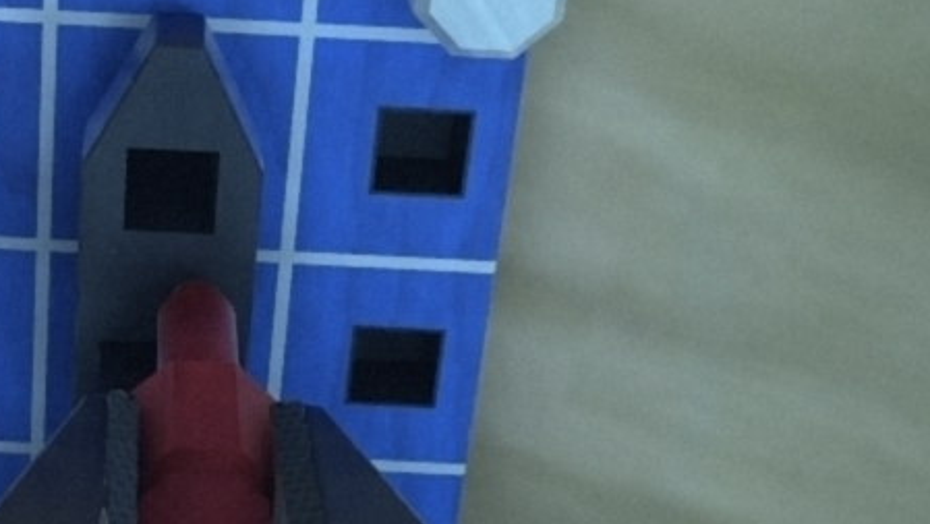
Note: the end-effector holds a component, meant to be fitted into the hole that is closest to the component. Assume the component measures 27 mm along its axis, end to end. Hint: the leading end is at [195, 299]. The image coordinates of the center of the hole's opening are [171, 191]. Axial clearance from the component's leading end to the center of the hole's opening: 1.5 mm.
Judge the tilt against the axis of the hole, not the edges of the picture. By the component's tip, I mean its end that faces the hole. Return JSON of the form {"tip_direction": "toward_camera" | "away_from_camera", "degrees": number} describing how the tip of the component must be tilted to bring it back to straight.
{"tip_direction": "away_from_camera", "degrees": 4}
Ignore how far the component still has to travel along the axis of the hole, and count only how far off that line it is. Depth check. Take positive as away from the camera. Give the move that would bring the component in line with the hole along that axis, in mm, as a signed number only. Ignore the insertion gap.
-9.3
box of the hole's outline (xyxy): [122, 147, 220, 235]
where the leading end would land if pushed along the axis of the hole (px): [195, 290]
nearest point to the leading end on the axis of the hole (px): [171, 199]
